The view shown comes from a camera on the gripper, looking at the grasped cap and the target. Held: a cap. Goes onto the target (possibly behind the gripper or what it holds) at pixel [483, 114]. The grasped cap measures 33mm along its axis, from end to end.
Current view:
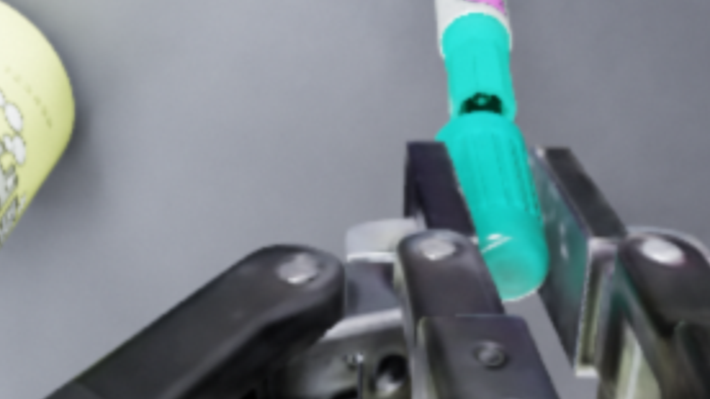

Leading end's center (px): (477, 149)
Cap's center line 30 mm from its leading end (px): (501, 261)
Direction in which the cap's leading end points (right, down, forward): [0.03, -0.49, 0.87]
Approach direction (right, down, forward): [0.11, -0.45, 0.89]
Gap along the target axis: 12.7 mm
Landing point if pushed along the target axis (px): (474, 114)
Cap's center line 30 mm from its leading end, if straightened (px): (487, 254)
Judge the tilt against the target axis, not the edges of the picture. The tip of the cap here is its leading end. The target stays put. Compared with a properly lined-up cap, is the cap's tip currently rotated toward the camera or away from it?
The tip is rotated 3° toward the camera.
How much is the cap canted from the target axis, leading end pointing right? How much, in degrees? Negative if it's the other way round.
-4
